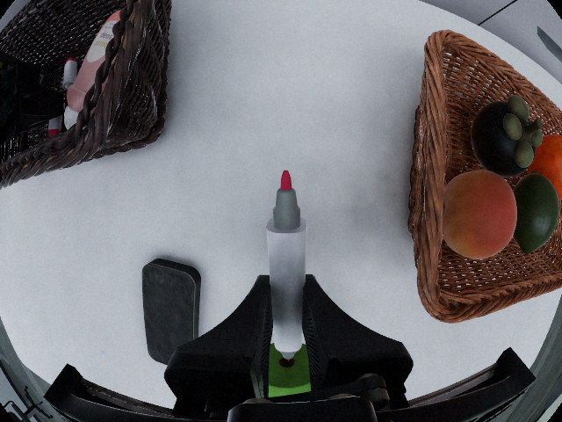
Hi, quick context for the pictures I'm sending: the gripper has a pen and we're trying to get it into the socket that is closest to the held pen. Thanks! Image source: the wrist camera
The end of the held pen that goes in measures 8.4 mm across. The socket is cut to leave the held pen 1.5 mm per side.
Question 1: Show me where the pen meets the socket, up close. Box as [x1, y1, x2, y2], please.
[240, 320, 340, 420]
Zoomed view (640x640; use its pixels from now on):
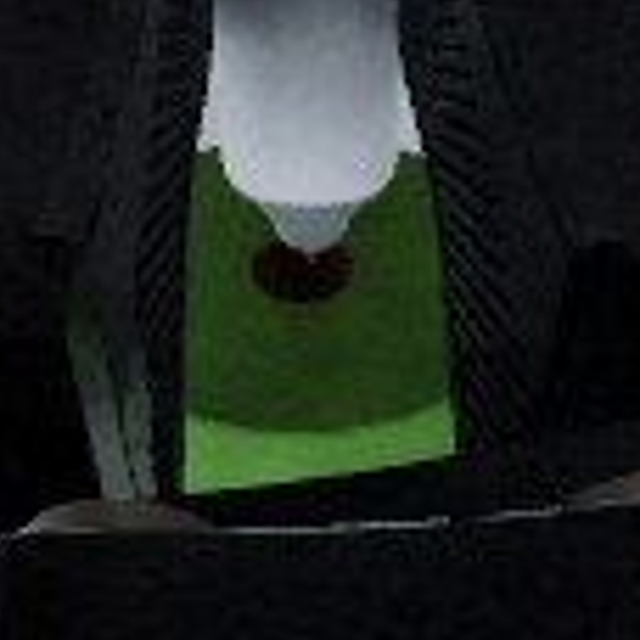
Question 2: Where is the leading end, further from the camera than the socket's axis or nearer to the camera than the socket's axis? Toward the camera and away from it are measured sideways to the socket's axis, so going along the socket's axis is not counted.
Nearer
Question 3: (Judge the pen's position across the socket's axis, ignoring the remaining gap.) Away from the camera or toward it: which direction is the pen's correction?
Away from the camera.
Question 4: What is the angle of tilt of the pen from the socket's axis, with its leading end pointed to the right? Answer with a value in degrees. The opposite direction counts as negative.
+0.5
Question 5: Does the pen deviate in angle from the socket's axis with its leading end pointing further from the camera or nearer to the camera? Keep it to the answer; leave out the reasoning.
Further
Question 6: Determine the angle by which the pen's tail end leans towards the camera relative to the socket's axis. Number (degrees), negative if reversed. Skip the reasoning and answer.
+16.3
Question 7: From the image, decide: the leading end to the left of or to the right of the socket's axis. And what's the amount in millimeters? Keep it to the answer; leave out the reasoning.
Right, 1 mm
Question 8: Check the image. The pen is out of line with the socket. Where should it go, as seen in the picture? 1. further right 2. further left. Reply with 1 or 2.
2
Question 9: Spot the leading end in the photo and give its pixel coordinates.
(311, 260)
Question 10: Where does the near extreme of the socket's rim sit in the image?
(301, 302)
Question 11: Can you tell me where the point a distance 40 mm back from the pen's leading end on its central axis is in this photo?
(309, 26)
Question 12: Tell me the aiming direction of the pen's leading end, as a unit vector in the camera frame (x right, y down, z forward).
[0.02, 0.93, 0.38]
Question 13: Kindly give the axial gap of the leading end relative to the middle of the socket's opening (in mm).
5 mm
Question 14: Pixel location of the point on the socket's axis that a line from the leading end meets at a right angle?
(302, 236)
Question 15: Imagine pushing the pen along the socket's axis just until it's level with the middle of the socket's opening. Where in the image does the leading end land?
(310, 293)
